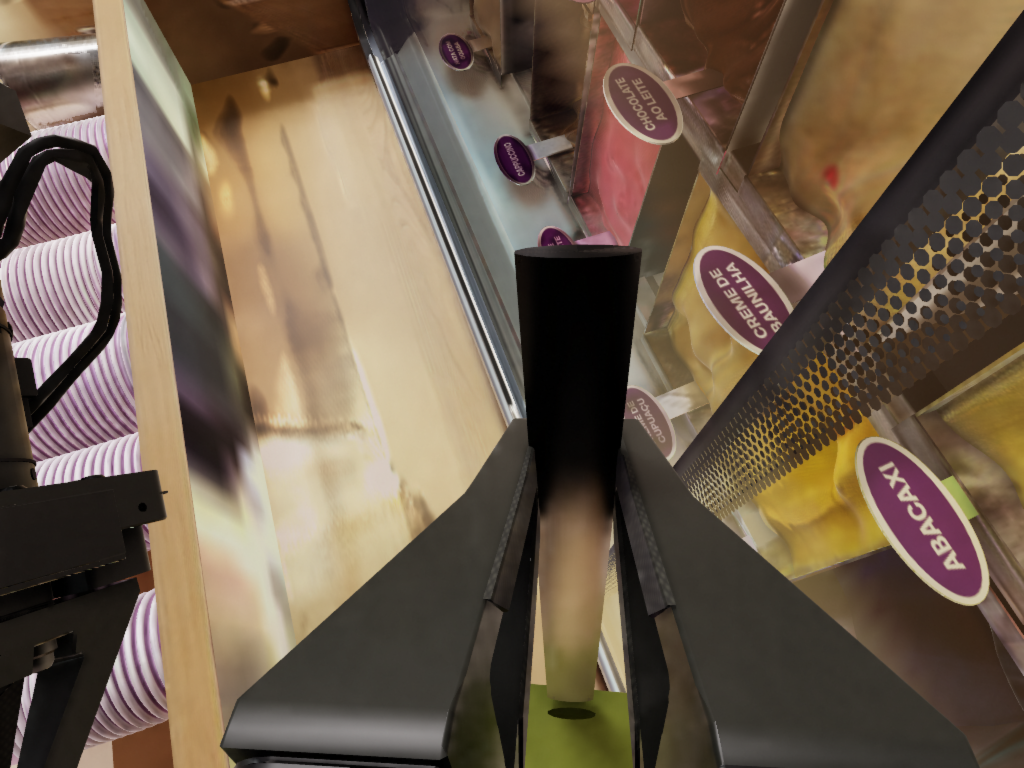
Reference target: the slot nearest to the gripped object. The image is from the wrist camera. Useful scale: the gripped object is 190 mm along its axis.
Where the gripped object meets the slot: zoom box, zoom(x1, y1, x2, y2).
zoom(500, 640, 620, 760)
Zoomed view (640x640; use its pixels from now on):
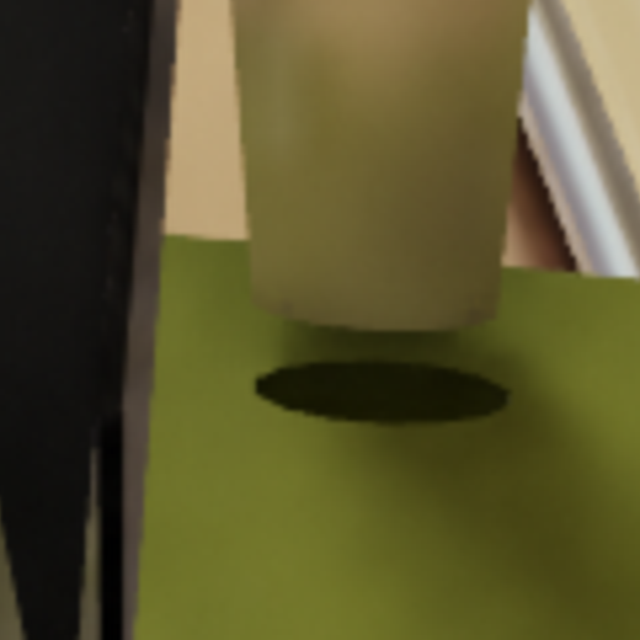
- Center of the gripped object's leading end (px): (374, 305)
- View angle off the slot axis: 8 deg
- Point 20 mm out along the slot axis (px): (381, 339)

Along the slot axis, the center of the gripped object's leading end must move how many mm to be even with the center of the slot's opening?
Hard to tell from nearly end-on: about 0 to 15 mm. A side view would settle it.
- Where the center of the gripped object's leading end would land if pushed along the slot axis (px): (374, 316)
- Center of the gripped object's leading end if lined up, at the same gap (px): (381, 382)

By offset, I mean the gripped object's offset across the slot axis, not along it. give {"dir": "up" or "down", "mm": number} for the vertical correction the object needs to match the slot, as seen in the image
{"dir": "down", "mm": 5}

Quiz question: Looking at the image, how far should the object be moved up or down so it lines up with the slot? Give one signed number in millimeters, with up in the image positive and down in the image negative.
-5 mm

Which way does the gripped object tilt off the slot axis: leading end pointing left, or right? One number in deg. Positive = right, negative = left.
-1

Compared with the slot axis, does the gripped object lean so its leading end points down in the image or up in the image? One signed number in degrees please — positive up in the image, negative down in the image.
-6
